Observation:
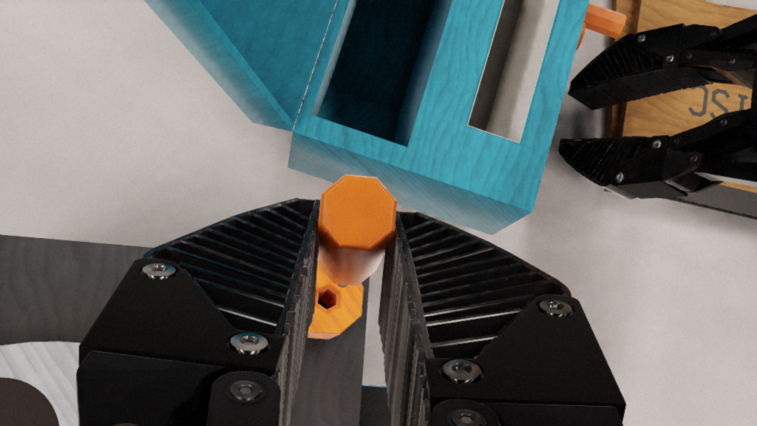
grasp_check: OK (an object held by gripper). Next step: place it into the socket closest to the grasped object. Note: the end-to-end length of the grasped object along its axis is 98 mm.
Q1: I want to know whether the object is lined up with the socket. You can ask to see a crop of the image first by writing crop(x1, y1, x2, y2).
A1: crop(280, 240, 380, 340)
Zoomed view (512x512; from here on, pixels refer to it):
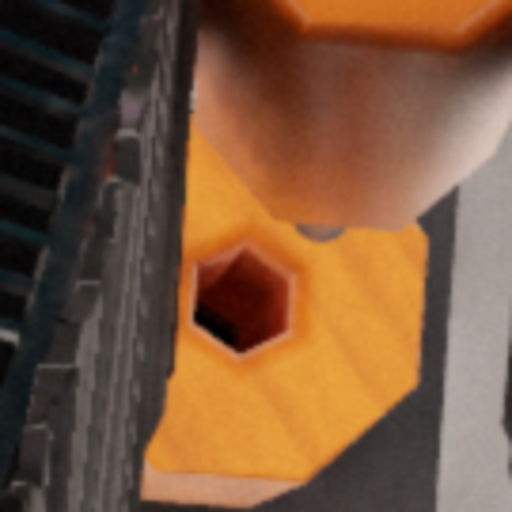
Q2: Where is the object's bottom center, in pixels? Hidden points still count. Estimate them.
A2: (320, 215)
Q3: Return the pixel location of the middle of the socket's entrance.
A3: (245, 295)
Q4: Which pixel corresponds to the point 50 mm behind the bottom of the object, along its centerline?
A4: (351, 73)
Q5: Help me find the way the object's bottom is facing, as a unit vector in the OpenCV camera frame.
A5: [-0.07, 0.21, 0.97]
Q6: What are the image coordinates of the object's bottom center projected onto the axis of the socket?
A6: (270, 270)
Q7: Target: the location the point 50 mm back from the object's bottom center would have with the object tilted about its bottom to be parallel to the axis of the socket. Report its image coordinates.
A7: (424, 106)
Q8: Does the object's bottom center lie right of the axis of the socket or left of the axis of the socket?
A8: right
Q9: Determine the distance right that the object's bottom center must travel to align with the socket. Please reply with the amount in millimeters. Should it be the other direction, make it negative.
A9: -2.9
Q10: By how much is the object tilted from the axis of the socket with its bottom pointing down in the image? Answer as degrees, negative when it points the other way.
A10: 2
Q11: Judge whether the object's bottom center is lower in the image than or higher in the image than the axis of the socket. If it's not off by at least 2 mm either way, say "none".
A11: higher
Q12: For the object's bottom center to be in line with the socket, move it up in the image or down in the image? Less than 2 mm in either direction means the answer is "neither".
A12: down
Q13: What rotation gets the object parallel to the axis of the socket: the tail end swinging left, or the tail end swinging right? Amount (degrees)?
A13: right, 4°
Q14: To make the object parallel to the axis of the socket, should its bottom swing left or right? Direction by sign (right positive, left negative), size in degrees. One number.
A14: -4
